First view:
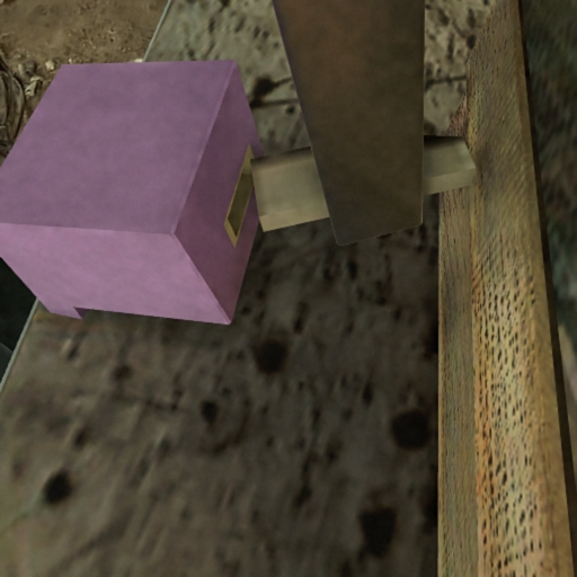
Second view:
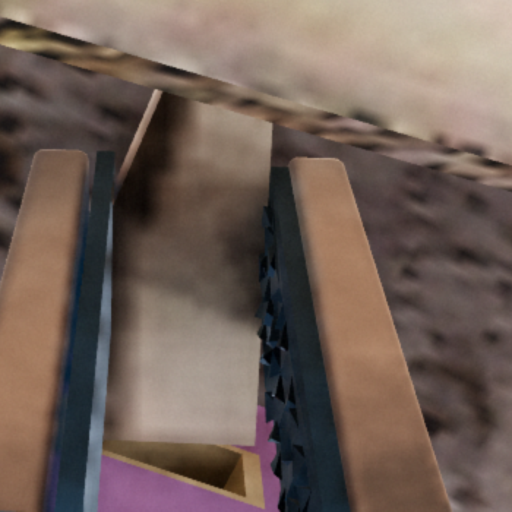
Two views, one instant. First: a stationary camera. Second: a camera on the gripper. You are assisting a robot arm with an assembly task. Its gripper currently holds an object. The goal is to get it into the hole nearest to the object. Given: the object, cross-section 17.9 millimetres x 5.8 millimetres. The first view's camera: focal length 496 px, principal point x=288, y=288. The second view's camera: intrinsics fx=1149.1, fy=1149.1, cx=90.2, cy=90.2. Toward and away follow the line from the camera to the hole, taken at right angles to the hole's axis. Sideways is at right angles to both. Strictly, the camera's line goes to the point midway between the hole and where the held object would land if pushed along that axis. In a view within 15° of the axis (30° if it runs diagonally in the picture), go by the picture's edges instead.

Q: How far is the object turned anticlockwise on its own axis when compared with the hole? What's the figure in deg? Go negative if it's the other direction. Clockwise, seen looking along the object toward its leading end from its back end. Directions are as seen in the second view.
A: 0
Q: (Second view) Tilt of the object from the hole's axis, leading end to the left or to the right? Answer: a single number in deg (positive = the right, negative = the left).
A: 20
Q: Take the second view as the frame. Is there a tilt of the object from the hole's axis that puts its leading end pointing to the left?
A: No
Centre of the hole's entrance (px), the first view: x=242, y=195
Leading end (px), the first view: x=256, y=194
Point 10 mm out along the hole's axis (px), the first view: x=282, y=196
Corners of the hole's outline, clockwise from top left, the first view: x=247, y=153, x=255, y=174, x=236, y=237, x=227, y=218
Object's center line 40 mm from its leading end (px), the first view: x=422, y=158
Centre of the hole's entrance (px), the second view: x=169, y=450
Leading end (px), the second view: x=178, y=427
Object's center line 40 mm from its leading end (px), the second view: x=190, y=123
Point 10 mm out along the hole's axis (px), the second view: x=201, y=388
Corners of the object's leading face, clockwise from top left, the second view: x=105, y=410, x=251, y=415, x=254, y=445, x=103, y=440
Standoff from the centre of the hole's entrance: 3.5 mm
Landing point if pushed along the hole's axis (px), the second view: x=167, y=449
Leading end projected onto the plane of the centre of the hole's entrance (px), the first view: x=242, y=194
